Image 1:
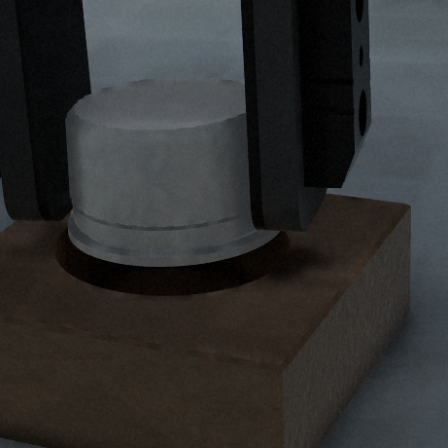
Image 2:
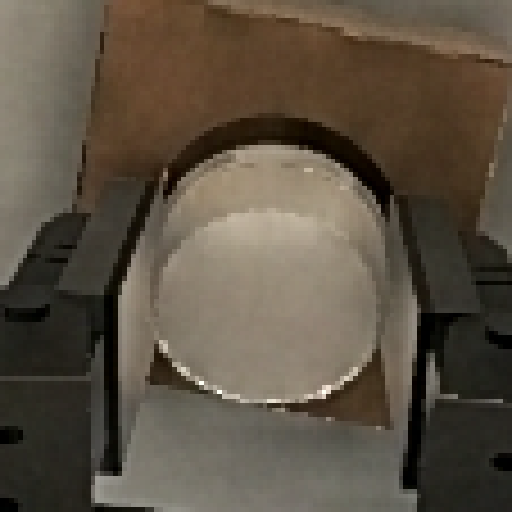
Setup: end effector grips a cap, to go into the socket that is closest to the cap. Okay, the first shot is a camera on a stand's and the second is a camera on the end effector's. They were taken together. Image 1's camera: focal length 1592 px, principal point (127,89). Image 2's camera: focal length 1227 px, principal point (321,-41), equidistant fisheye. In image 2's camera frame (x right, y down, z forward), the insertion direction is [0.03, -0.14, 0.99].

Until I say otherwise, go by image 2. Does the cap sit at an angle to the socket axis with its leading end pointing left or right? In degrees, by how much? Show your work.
Leading end at (273,254)
10 mm back along its center line: (270,284)
If it were straight, that would be at (267,283)
The difference has a component of 3.3 px right
At about 7.96 px/mm, that's 3.3 / 7.96 = 0.4 mm
Its rear end leans asin(0.4 / 10) = 2° that way, so its leading end points left
So: left, 2°
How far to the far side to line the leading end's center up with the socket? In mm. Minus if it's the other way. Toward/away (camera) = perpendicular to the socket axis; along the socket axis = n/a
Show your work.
Image 2: leading end at (273,254), socket at (276,236)
Image 1: leading end at (175,224), socket at (171,244)
Let g be the gap along the axis, d the offset away from image 2's camera, and s the offset to the right in image 2
s ≈ 0.0 mm
In image 2 it looks 2.4 mm out along the axis: 0.36 g + 0.93 d = 2.4
In image 1 it looks 2.9 mm out along the axis: 0.92 g + 0.36 d + 0.16 s = 2.9
Solving: g = 2.5 mm, d = 1.6 mm
So: -1.6
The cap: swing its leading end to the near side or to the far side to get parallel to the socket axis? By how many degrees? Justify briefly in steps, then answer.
Leading end at (273,254)
10 mm back along its center line: (270,284)
If it were straight, that would be at (267,283)
The difference has a component of 0.5 px to the far side
At about 7.21 px/mm, that's 0.5 / 7.21 = 0.1 mm
Its rear end leans asin(0.1 / 10) = 1° that way, so its leading end points to the near side
So: far side, 1°
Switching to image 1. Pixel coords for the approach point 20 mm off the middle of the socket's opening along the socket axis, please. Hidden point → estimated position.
(166,113)
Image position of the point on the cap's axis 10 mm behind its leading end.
(170,159)
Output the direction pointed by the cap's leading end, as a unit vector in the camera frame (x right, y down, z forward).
[0.08, 0.96, 0.28]
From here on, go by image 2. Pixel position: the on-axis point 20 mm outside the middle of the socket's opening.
(265,295)
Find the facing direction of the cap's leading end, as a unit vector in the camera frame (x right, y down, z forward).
[-0.01, -0.15, 0.99]
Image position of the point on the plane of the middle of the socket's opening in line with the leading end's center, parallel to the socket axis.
(274,247)
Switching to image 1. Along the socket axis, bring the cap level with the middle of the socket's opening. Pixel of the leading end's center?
(175,240)
